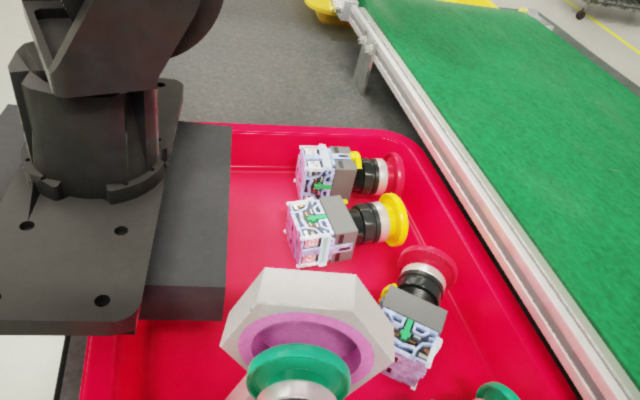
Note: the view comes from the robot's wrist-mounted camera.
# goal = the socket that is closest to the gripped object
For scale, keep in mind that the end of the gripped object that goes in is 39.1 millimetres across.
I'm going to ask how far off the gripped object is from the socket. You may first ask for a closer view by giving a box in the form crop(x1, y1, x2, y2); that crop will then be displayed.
crop(220, 150, 470, 400)
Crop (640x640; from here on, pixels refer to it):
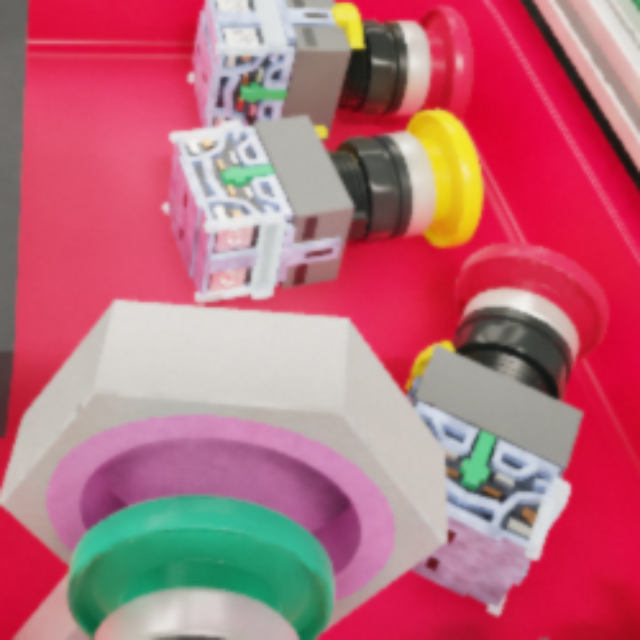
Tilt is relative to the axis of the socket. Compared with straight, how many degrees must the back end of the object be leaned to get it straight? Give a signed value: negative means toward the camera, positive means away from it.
+2°
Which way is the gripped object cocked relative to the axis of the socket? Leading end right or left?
Left
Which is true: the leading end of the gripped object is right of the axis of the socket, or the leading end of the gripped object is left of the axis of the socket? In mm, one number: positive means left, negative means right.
2
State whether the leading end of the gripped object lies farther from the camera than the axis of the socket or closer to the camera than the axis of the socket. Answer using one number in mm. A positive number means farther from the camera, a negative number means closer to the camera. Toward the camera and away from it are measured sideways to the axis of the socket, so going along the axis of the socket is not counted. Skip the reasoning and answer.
8
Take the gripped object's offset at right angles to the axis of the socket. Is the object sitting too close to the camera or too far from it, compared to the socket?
Too far
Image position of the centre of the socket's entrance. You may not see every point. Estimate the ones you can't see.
(219, 524)
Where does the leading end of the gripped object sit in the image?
(202, 557)
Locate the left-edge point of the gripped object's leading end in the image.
(84, 548)
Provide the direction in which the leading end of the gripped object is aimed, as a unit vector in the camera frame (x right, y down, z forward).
[0.02, -0.62, 0.79]
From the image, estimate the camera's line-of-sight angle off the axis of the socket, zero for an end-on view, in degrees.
58
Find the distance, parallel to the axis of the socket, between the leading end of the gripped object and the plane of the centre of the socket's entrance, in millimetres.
1 mm
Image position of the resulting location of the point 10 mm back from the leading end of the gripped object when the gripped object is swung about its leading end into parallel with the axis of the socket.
(194, 619)
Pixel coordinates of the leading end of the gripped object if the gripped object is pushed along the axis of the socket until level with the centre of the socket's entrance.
(203, 552)
